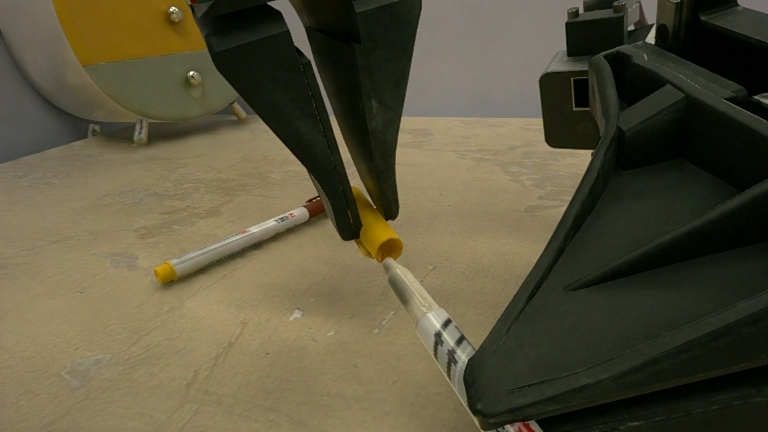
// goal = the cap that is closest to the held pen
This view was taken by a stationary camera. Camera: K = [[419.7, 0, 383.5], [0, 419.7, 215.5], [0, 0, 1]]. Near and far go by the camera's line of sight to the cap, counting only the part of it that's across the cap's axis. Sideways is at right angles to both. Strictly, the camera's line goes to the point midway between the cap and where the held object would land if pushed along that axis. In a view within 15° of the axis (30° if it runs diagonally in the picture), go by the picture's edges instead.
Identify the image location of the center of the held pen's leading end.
x=382, y=255

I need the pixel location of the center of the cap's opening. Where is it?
x=389, y=250

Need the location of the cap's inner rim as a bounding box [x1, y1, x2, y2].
[376, 239, 401, 262]

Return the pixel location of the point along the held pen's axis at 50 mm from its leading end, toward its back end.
x=463, y=366

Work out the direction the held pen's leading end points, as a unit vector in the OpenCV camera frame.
[-0.40, -0.46, 0.79]

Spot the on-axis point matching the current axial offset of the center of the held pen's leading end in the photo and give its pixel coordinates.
x=390, y=252

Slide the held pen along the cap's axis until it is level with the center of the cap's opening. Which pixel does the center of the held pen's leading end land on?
x=381, y=254

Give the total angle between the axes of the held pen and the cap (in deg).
0°
